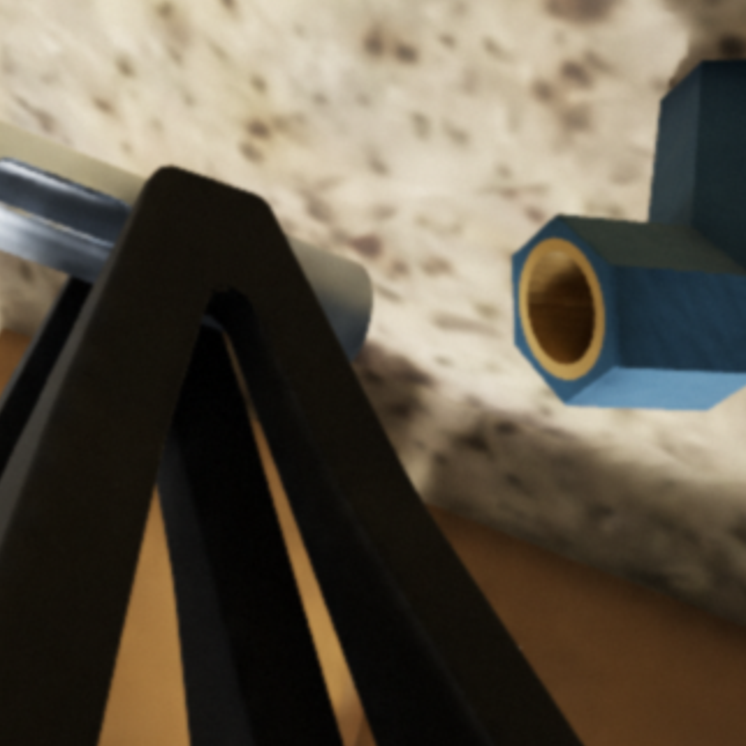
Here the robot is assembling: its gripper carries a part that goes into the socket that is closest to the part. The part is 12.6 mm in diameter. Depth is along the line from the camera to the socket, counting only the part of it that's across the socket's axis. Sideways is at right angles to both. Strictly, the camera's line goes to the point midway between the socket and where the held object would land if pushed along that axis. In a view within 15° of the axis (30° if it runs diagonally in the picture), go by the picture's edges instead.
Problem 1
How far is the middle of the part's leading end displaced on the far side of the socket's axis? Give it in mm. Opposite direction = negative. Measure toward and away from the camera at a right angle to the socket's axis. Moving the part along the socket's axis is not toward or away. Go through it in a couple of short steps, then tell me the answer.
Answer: Leading end at (342, 315), socket at (559, 307)
Gap along the axis ≈ 30.4 mm
Pushed straight in, it lands at (553, 327)
Its miss has a component of 7.4 px further from the camera
Scale that way ≈ 5.12 px/mm
Offset = 7.4 / 5.12 = 1.4 mm
Final answer: 1.4
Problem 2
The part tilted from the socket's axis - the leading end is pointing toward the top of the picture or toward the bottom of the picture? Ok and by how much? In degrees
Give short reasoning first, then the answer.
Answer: Leading end at (342, 315)
30 mm back along its center line: (121, 230)
If it were straight, that would be at (105, 301)
The difference has a component of 71.3 px toward the top of the picture
At about 9.57 px/mm, that's 71.3 / 9.57 = 7.5 mm
Its rear end leans asin(7.5 / 30) = 14° that way, so its leading end points toward the bottom of the picture
Final answer: Down, 14 deg
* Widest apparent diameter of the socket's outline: 114 px
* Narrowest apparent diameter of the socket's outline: 67 px
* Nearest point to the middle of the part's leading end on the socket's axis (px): (348, 293)
